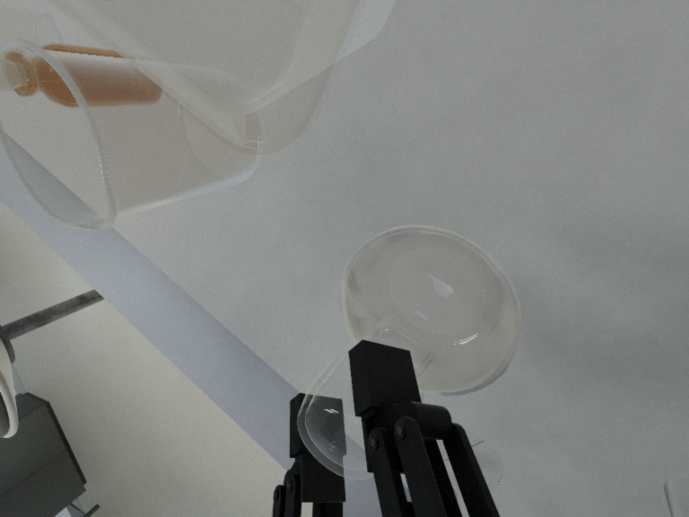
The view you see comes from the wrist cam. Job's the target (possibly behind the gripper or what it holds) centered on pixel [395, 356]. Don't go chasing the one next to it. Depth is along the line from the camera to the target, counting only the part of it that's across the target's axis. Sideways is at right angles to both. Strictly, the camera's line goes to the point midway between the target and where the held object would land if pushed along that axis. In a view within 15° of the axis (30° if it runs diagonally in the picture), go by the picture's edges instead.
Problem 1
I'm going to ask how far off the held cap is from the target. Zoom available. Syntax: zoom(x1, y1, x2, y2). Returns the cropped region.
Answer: zoom(280, 270, 520, 510)
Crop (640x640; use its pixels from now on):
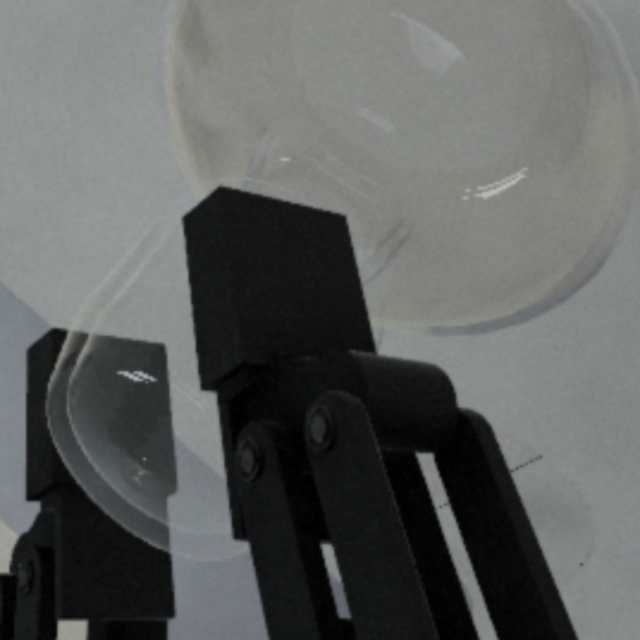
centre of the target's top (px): (307, 230)
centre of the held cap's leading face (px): (270, 276)
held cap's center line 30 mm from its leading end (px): (165, 431)
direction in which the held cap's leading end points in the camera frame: [0.49, -0.34, 0.80]
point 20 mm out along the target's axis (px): (256, 311)
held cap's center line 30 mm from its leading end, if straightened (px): (171, 432)
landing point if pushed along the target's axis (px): (308, 217)
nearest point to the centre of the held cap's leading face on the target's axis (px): (270, 289)

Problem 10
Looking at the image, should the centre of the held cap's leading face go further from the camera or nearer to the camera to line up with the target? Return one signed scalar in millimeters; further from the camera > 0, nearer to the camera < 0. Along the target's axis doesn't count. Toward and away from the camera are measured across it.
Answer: 2.1

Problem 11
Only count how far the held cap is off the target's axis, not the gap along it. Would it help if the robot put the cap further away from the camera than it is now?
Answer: Yes
